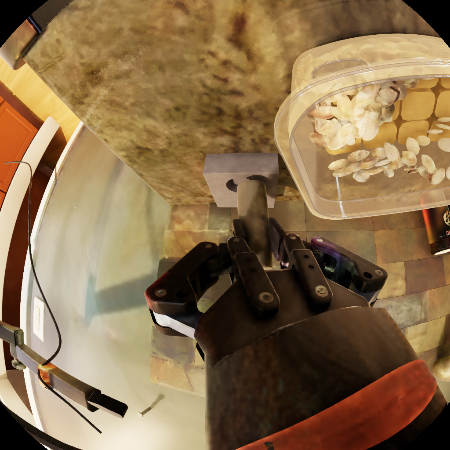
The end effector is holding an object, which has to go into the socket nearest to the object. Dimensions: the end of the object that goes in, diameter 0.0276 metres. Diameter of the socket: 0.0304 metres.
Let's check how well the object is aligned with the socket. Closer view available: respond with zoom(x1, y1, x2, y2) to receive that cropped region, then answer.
zoom(200, 120, 360, 280)
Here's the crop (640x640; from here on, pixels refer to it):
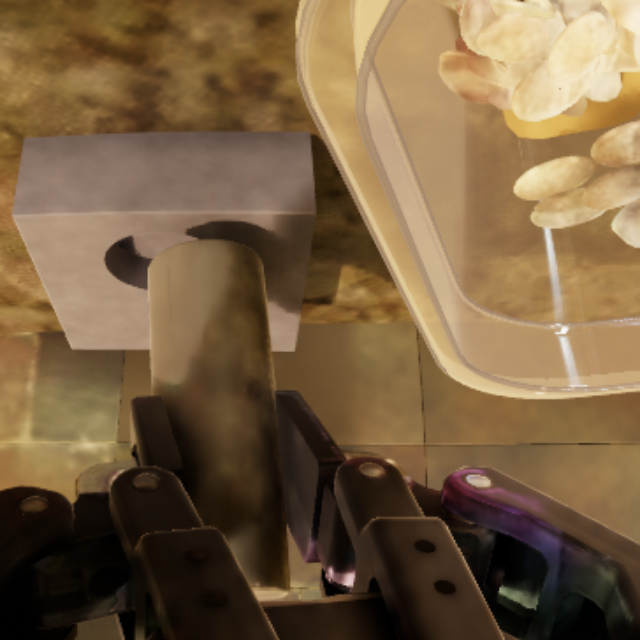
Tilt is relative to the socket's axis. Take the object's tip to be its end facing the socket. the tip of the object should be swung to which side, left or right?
right
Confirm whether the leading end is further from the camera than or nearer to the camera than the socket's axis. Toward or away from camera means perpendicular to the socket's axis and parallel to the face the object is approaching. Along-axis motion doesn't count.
Nearer
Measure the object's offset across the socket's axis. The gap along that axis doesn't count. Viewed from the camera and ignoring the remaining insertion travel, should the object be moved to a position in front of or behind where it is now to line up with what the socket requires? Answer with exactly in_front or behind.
behind
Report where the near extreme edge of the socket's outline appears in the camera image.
(163, 231)
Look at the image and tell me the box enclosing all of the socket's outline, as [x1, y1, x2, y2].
[104, 231, 222, 291]
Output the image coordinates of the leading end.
(205, 268)
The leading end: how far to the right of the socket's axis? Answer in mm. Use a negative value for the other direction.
+10
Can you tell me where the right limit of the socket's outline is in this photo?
(222, 266)
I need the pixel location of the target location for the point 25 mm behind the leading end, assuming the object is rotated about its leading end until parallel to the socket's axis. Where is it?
(202, 363)
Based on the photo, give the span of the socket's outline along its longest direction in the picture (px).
118
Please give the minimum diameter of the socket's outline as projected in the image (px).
60
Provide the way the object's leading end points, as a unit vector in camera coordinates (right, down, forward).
[-0.01, -0.94, 0.34]
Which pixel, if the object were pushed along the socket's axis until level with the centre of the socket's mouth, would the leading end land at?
(205, 242)
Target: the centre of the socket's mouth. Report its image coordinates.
(163, 263)
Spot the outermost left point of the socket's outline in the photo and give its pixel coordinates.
(104, 261)
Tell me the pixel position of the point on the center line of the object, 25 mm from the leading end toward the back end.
(211, 363)
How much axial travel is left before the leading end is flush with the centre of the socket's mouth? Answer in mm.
8 mm
